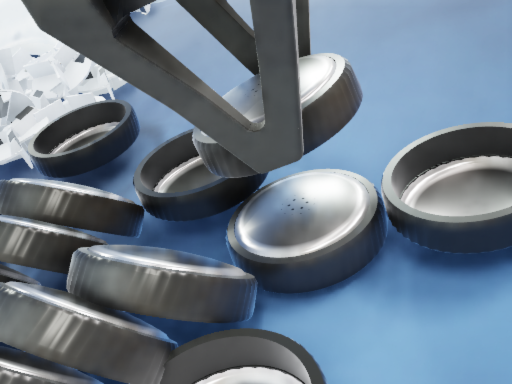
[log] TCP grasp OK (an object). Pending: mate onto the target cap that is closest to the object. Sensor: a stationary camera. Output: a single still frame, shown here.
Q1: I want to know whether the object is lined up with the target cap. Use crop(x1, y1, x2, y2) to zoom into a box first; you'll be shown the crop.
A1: crop(170, 0, 460, 290)
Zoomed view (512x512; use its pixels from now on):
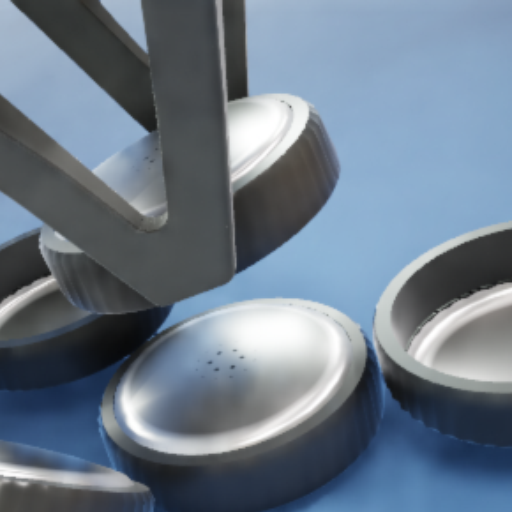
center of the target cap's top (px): (225, 360)
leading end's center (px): (200, 226)
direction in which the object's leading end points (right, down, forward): [0.44, 0.80, 0.41]
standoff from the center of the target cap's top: 27.7 mm
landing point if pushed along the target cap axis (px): (237, 344)
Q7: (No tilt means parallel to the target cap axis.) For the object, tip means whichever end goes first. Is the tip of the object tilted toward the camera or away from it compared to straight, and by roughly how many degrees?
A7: Toward the camera, 5°
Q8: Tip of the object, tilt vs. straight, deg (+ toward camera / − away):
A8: 5°
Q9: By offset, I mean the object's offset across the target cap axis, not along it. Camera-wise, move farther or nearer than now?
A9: Nearer
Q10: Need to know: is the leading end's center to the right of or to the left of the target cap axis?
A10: right
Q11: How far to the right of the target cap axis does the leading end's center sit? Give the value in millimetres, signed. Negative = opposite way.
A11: 3.2
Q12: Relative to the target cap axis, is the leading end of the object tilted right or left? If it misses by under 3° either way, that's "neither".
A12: right
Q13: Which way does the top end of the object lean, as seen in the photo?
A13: Left
